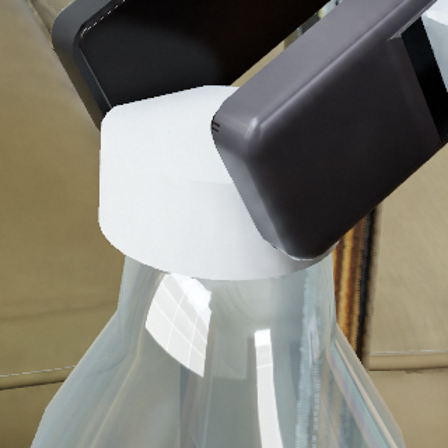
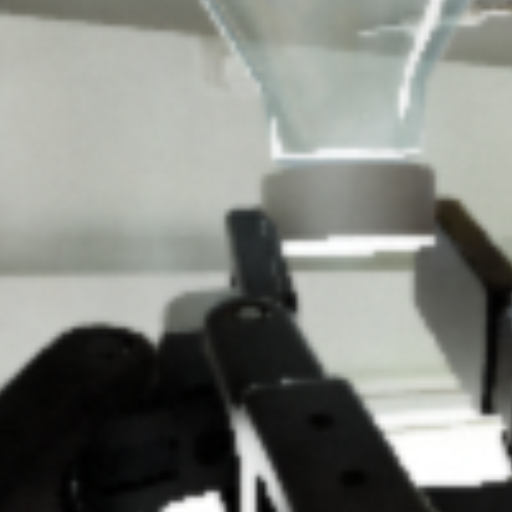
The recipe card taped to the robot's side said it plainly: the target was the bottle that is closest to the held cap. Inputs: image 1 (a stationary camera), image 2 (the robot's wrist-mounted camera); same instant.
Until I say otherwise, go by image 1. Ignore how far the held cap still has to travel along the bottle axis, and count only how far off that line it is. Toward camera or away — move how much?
1 mm away from the camera.
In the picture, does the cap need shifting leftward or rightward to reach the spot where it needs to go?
It needs shifting rightward.
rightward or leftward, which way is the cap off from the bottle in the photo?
leftward
